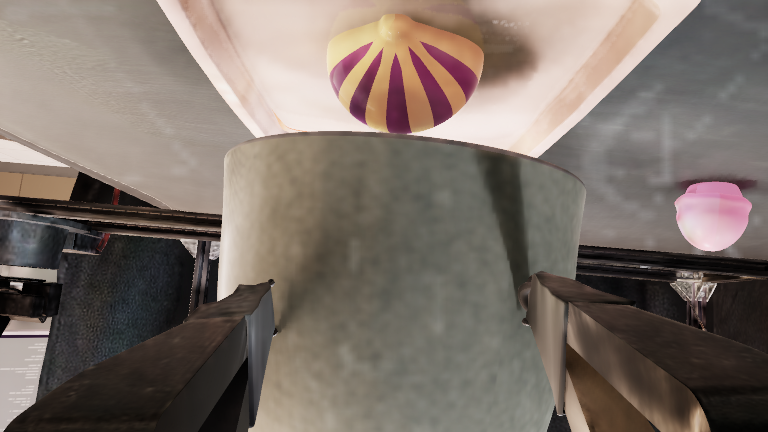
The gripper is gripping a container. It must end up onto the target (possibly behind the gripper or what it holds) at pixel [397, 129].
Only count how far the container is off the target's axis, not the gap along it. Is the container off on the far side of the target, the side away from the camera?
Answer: Yes

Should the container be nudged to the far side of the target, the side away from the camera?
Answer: No

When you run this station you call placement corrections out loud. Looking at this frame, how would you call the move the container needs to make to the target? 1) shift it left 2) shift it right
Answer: 1
